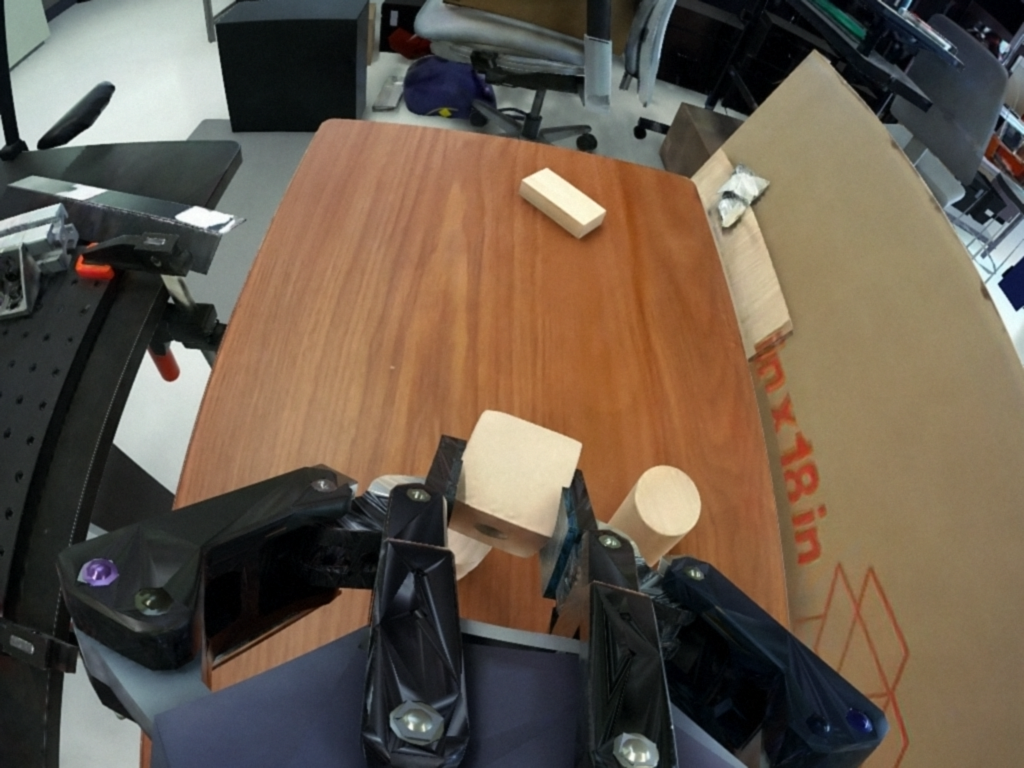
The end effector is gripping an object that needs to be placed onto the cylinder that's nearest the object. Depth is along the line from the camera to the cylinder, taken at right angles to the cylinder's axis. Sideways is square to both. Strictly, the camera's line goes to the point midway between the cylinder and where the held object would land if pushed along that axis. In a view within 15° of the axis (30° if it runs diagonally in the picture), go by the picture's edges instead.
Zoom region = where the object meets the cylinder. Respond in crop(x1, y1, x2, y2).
crop(380, 400, 600, 620)
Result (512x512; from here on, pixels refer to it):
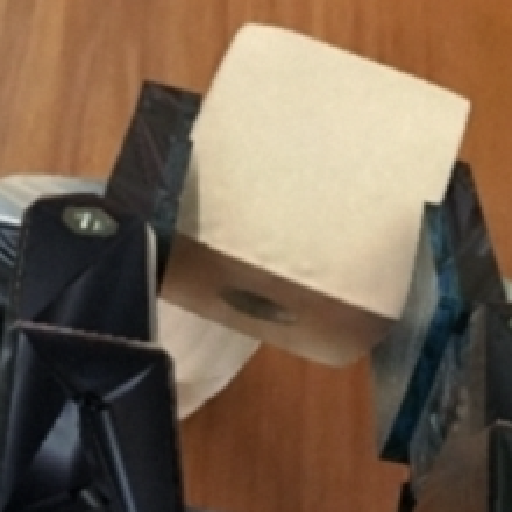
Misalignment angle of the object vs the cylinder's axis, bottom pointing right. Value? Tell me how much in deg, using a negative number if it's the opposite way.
-0.5
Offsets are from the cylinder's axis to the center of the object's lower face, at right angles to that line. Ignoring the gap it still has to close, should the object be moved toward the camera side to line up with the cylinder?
Yes
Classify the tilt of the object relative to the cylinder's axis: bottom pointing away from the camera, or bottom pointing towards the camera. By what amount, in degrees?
0.5° towards
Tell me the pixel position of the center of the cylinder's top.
(184, 294)
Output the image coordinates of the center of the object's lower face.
(276, 235)
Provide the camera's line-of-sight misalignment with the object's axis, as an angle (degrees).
19.5
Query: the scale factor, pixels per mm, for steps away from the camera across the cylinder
6.0
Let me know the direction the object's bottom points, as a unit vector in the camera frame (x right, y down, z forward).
[-0.20, 0.49, 0.85]
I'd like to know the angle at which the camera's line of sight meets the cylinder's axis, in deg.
14.5
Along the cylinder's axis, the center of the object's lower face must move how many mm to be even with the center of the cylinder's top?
Unclear when looking along the axis: roughly 22 to 42 mm. A side view would help.
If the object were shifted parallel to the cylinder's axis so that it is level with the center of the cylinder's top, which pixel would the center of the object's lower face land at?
(241, 295)
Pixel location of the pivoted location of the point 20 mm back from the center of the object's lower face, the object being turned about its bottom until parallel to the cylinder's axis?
(303, 188)
